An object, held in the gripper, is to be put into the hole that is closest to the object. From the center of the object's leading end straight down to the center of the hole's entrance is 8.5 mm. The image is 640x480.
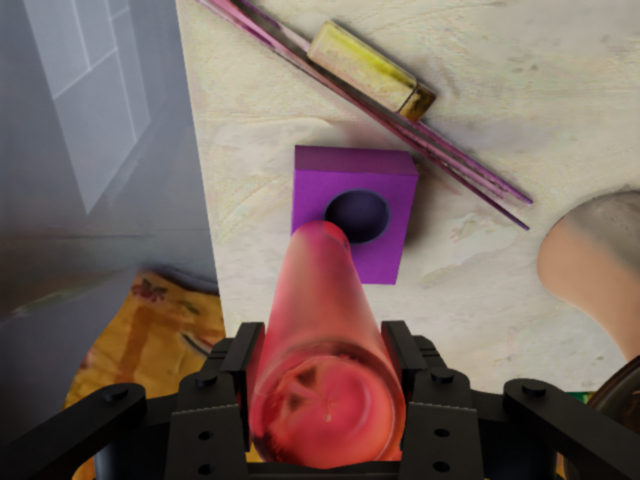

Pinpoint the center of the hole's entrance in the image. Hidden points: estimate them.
(356, 218)
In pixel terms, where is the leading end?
(319, 249)
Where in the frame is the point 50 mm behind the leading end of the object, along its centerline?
(320, 269)
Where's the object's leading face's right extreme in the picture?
(349, 245)
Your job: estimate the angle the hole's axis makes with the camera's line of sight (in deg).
33°
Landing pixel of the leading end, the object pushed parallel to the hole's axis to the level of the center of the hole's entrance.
(318, 241)
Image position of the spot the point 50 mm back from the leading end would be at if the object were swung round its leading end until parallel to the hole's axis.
(322, 306)
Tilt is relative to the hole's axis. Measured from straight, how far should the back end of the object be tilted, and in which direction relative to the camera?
25°, away from the camera
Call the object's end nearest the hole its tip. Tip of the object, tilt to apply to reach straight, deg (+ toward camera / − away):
25°
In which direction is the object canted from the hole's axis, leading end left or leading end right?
left
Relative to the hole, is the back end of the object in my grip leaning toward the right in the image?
Yes
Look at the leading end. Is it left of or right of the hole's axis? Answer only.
left
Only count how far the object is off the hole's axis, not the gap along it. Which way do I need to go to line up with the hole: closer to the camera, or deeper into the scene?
Closer to the camera.
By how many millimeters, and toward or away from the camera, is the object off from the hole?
14.0 mm away from the camera.
